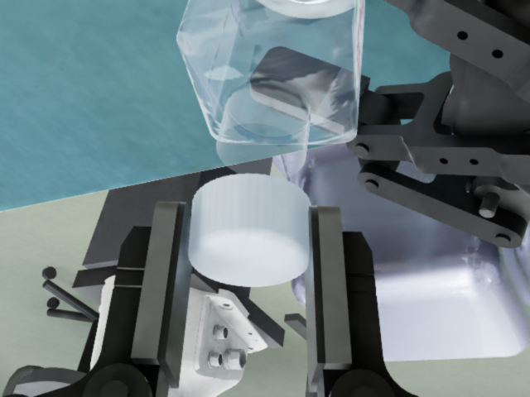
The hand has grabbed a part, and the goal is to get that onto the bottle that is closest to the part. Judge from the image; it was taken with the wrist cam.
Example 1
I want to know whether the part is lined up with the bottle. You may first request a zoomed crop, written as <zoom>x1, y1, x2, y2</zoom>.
<zoom>120, 0, 440, 320</zoom>
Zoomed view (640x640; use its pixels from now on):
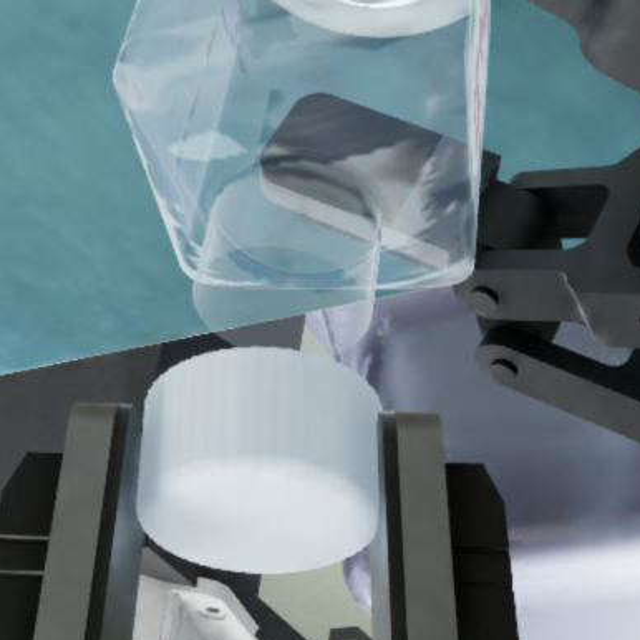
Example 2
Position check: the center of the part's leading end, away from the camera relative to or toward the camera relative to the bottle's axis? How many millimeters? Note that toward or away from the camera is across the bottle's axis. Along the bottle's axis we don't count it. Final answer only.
Toward, 0.4 mm
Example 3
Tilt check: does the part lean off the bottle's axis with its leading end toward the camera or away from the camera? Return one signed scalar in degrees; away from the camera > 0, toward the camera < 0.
-1.0
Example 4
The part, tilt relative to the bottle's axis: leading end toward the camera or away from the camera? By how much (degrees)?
Toward, 1.0 deg
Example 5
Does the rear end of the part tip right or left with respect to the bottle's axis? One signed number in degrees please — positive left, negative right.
-7.1
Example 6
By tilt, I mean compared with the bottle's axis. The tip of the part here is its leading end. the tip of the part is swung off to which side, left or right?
left
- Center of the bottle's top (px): (297, 214)
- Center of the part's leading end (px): (263, 412)
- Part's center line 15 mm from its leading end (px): (259, 521)
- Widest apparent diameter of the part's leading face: 238 px
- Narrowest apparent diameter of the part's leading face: 124 px
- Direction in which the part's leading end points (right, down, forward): [0.02, -0.85, 0.53]
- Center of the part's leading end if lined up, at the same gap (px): (260, 413)
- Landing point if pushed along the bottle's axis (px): (300, 213)
